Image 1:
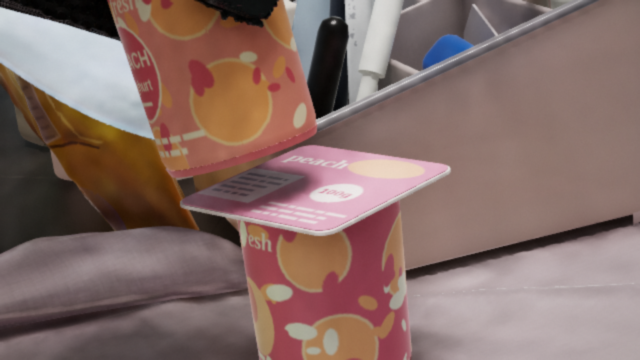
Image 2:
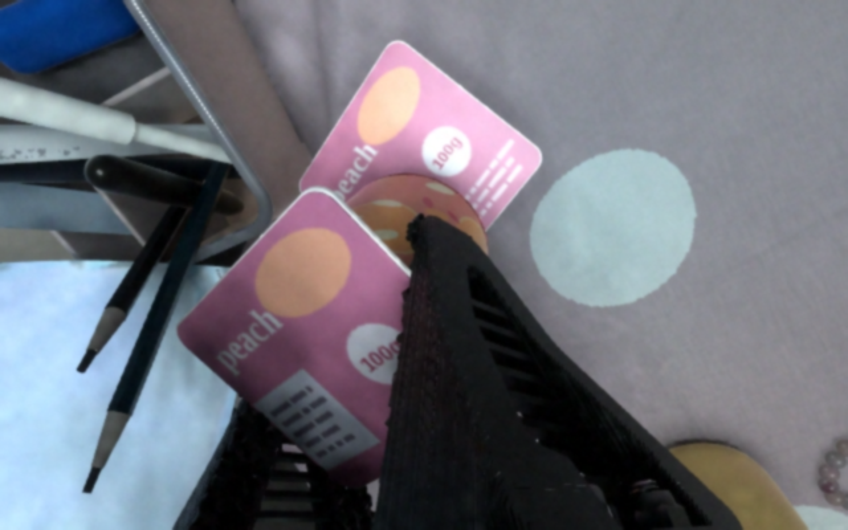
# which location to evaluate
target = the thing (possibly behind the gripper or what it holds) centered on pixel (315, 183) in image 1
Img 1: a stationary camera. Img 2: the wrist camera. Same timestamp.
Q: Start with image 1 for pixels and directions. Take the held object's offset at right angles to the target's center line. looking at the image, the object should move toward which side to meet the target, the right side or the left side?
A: the right side

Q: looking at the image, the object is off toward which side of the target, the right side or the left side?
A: the left side

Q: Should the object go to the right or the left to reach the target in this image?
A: The right

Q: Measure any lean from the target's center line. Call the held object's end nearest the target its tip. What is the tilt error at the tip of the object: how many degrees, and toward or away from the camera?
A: 10° toward the camera

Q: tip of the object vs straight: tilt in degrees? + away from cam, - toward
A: -10°

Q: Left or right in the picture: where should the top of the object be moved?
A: Right

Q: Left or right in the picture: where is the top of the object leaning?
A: Left
